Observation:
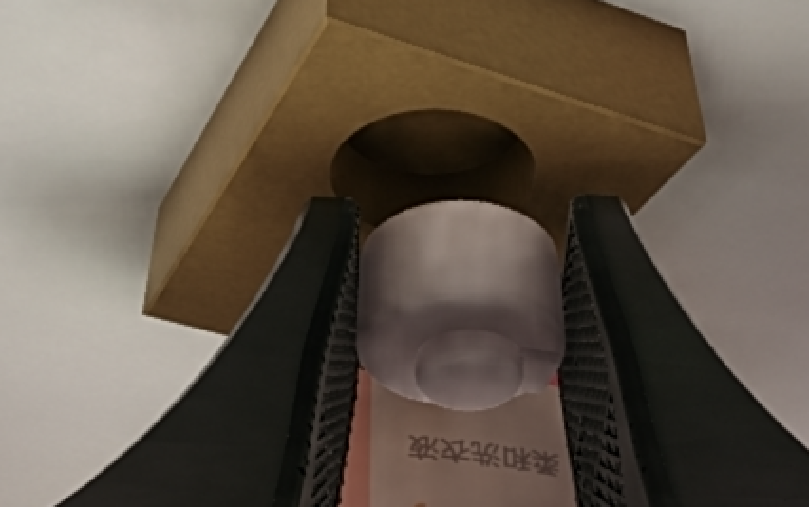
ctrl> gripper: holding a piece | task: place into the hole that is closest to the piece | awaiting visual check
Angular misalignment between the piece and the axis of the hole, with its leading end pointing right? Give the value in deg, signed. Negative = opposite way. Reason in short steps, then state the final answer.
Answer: Leading end at (458, 256)
10 mm back along its center line: (459, 324)
If it were straight, that would be at (460, 324)
The difference has a component of 0.6 px left
At about 8.15 px/mm, that's 0.6 / 8.15 = 0.1 mm
Its tail end leans asin(0.1 / 10) = 1° that way, so its leading end points right
Answer: +1
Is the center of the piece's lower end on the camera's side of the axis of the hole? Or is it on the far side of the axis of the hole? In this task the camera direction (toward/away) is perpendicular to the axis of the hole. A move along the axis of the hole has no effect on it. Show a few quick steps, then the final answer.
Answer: Leading end at (458, 256), hole at (433, 176)
Gap along the axis ≈ 9.5 mm
Pushed straight in, it lands at (456, 197)
Its miss has a component of 20.8 px away from the camera
Scale that way ≈ 4.68 px/mm
Offset = 20.8 / 4.68 = 4.4 mm
Answer: far side
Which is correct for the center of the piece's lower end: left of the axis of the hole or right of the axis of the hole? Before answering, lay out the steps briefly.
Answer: Leading end at (458, 256), hole at (433, 176)
Gap along the axis ≈ 9.5 mm
Pushed straight in, it lands at (456, 197)
Its miss has a component of 23.1 px right
Scale that way ≈ 7.61 px/mm
Offset = 23.1 / 7.61 = 3.0 mm
Answer: right
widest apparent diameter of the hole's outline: 207 px
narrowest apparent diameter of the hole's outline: 128 px
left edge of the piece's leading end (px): (359, 258)
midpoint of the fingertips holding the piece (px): (460, 263)
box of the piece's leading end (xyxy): [359, 196, 558, 311]
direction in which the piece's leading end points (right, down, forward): [0.02, -0.73, 0.69]
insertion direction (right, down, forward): [0.01, -0.73, 0.68]
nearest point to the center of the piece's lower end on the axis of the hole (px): (433, 236)
